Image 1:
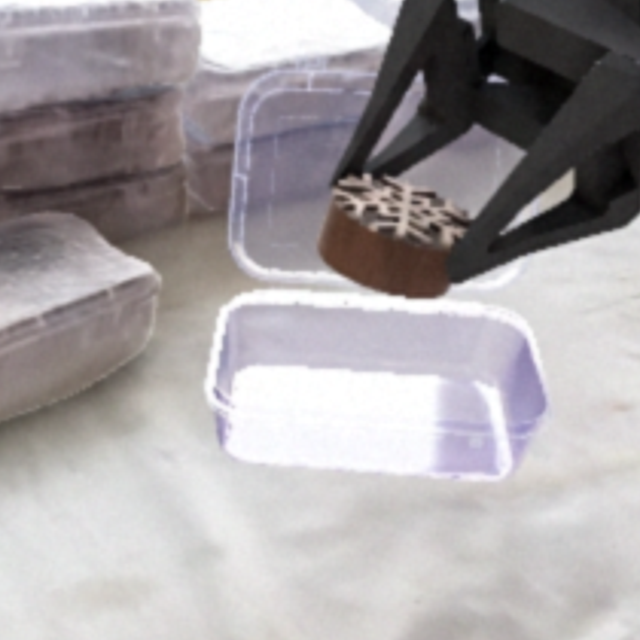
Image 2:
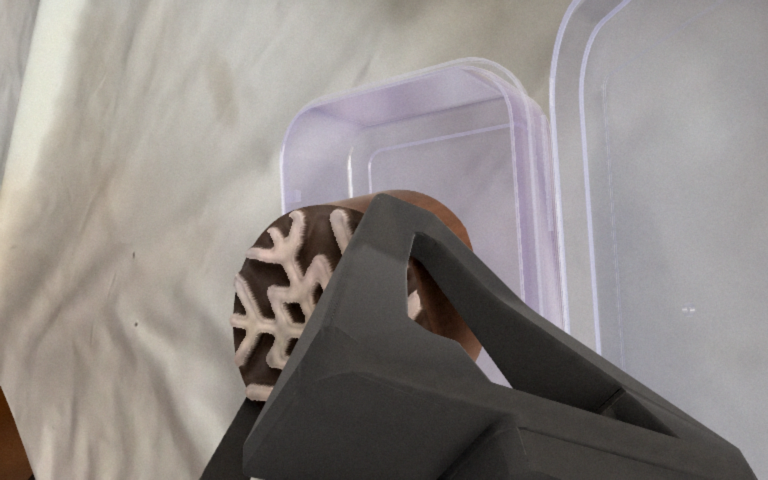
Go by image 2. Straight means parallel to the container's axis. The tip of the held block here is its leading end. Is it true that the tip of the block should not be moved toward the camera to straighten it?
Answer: No
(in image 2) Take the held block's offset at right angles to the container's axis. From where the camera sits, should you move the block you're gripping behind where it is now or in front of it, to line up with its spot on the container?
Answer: Behind
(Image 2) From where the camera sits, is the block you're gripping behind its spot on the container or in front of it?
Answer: In front
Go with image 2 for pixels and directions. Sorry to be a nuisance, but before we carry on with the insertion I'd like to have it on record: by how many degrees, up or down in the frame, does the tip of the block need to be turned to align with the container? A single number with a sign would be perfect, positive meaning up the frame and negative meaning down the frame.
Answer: -9°
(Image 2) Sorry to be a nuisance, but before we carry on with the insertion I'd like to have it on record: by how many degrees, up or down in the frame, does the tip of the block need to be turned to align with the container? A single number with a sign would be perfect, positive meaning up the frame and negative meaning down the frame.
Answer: -9°
